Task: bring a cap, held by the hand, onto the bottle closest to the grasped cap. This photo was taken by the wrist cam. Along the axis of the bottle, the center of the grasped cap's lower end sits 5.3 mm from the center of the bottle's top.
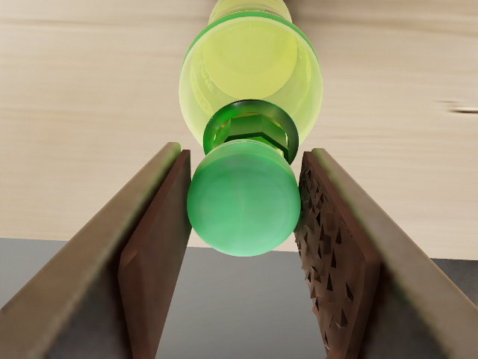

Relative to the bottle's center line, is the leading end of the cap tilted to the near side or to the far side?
far side

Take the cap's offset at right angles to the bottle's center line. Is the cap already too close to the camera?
No

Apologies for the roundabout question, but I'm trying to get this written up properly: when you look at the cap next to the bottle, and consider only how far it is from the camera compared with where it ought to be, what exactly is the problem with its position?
It's too far from the camera
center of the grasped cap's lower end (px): [244, 186]
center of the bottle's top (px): [251, 167]
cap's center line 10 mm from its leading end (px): [243, 202]
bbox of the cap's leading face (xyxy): [194, 139, 293, 228]
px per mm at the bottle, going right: 3.3
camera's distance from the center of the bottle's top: 9.6 cm
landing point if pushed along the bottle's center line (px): [244, 176]
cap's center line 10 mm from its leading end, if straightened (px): [243, 209]
